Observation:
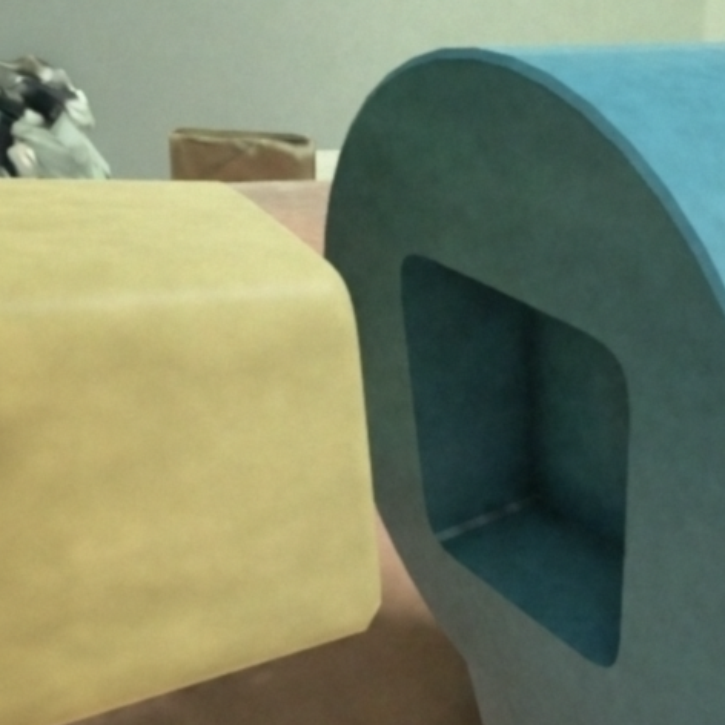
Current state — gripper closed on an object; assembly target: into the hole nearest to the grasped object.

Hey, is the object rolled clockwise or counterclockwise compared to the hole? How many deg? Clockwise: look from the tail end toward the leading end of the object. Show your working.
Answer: Across its leading end, its midline runs from (291, 220) to (333, 552)
Matched to the hole, that would run from (292, 221) to (333, 551)
So it's rolled about 1° counterclockwise
=> Counterclockwise, 1°
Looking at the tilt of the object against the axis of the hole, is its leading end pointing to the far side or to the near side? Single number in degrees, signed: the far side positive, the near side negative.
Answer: -6
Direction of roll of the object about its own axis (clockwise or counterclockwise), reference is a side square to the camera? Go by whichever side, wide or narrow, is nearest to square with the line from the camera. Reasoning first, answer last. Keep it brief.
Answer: Across its leading end, its midline runs from (291, 220) to (333, 552)
Square to the camera, that would run from (270, 218) to (354, 571)
So it's rolled about 23° clockwise
=> Clockwise
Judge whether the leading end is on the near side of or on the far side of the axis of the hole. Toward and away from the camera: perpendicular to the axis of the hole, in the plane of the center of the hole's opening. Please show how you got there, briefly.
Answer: Leading end at (314, 404), hole at (508, 466)
Gap along the axis ≈ 15.6 mm
Pushed straight in, it lands at (442, 369)
Its miss has a component of 29.2 px to the far side
Scale that way ≈ 4.38 px/mm
Offset = 29.2 / 4.38 = 6.7 mm
=> Far side
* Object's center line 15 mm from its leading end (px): (155, 426)
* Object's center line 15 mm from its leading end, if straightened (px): (165, 444)
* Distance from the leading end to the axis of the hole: 14.1 mm
